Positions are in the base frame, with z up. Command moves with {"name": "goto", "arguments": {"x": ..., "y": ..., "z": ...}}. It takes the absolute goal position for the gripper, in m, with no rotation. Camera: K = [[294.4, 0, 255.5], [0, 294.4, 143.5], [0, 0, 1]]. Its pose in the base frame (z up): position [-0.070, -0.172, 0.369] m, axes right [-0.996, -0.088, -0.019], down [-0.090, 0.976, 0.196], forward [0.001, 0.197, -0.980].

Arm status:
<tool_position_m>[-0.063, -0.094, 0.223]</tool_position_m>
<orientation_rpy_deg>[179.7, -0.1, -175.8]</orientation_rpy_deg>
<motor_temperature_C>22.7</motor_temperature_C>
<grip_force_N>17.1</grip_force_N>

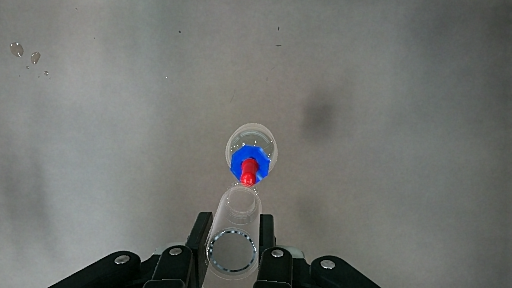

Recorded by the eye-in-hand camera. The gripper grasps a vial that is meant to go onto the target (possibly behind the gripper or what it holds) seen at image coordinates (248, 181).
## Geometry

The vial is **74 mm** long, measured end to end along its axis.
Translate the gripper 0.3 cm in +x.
{"name": "goto", "arguments": {"x": -0.060, "y": -0.094, "z": 0.223}}
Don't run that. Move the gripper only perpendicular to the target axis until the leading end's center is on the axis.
{"name": "goto", "arguments": {"x": -0.066, "y": -0.096, "z": 0.223}}
